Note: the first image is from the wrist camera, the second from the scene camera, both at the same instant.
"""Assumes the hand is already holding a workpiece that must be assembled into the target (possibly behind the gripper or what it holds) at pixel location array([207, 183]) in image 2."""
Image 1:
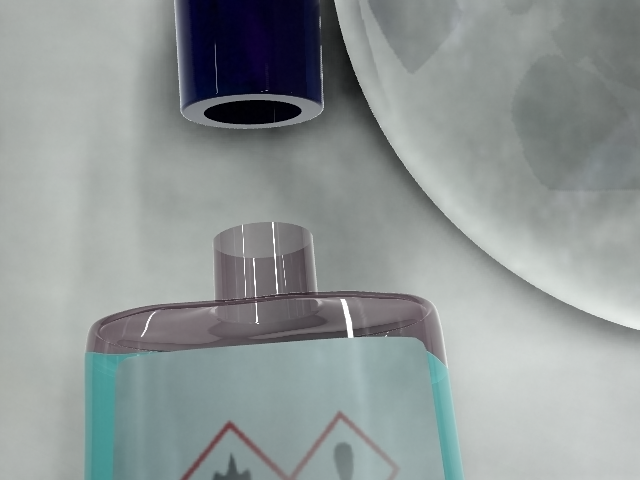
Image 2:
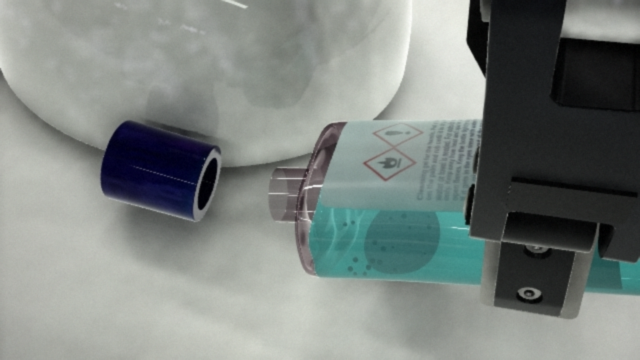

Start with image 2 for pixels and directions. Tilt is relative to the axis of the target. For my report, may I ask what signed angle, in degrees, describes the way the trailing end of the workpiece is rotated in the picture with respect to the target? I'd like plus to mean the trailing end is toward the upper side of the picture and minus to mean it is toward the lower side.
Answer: +12°

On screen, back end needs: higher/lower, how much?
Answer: Lower, 12°

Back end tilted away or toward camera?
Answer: toward

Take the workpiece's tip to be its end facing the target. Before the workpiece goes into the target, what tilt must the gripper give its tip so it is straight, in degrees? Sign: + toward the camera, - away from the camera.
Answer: +12°

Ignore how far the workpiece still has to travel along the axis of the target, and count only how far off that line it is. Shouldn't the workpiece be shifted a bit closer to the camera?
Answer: No

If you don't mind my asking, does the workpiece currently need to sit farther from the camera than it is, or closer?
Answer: farther

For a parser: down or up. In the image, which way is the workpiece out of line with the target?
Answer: up
